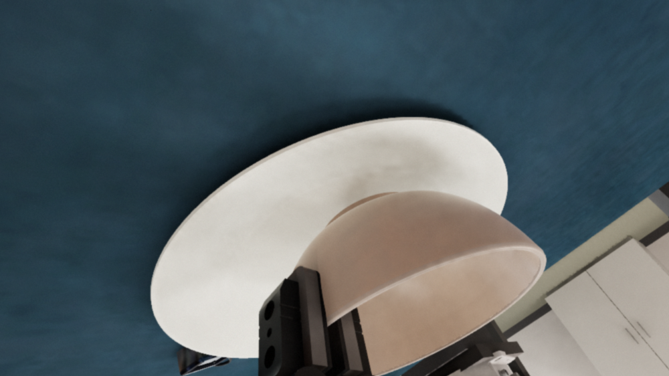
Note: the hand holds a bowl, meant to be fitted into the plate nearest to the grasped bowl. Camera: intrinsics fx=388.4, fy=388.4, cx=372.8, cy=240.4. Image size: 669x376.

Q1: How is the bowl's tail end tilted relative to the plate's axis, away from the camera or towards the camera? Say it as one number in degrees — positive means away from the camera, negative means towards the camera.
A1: 1.2
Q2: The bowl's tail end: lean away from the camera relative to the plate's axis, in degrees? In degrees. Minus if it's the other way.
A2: 1.2
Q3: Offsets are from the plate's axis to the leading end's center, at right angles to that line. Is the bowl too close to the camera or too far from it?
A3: Too close
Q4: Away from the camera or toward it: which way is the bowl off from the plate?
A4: toward
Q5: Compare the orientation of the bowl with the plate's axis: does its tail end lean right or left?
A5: left
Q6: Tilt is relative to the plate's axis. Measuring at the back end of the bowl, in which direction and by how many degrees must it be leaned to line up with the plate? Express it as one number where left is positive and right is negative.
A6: -1.9°
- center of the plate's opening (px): (351, 270)
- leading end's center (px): (371, 229)
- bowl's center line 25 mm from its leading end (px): (390, 270)
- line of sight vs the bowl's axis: 59.2°
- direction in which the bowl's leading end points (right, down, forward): [-0.38, -0.79, 0.49]
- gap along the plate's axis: 3.9 mm
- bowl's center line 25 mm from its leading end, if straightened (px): (392, 269)
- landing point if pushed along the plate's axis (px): (368, 223)
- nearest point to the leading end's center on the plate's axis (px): (353, 275)
